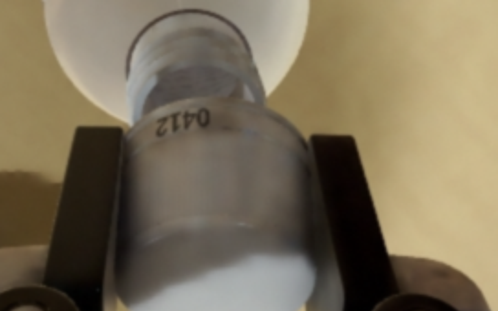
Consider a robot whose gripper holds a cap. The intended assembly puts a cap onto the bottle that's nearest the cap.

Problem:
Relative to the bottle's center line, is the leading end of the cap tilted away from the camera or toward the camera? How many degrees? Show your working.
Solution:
If it were straight, the cap would be seen about 34° from end-on
It's seen about 47° from end-on
Its tail end leans 47 - 34 = 13° away from the camera, so its leading end points toward the camera
=> Toward, 13°
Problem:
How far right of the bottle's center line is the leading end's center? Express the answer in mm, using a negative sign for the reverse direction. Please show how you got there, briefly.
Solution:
Leading end at (213, 169), bottle at (199, 118)
Gap along the axis ≈ 20.8 mm
Pushed straight on, it lands at (201, 108)
Its miss has a component of 3.7 px right
Scale that way ≈ 5.33 px/mm
Offset = 3.7 / 5.33 = 0.7 mm
=> +0.7
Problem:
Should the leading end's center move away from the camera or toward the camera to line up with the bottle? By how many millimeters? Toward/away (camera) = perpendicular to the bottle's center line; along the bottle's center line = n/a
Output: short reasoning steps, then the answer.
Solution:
Leading end at (213, 169), bottle at (199, 118)
Gap along the axis ≈ 20.8 mm
Pushed straight on, it lands at (201, 108)
Its miss has a component of 8.8 px toward the camera
Scale that way ≈ 4.66 px/mm
Offset = 8.8 / 4.66 = 1.9 mm
=> Away, 1.9 mm
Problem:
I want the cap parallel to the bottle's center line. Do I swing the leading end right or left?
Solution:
Left
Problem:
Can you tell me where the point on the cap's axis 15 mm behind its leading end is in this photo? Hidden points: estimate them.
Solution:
(214, 241)
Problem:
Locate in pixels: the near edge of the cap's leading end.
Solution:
(195, 96)
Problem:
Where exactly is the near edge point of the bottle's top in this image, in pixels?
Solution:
(187, 57)
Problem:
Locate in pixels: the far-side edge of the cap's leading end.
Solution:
(227, 229)
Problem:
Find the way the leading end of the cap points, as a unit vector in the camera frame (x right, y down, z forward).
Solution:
[-0.02, -0.73, 0.69]
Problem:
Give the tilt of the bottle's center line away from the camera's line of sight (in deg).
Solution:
30°
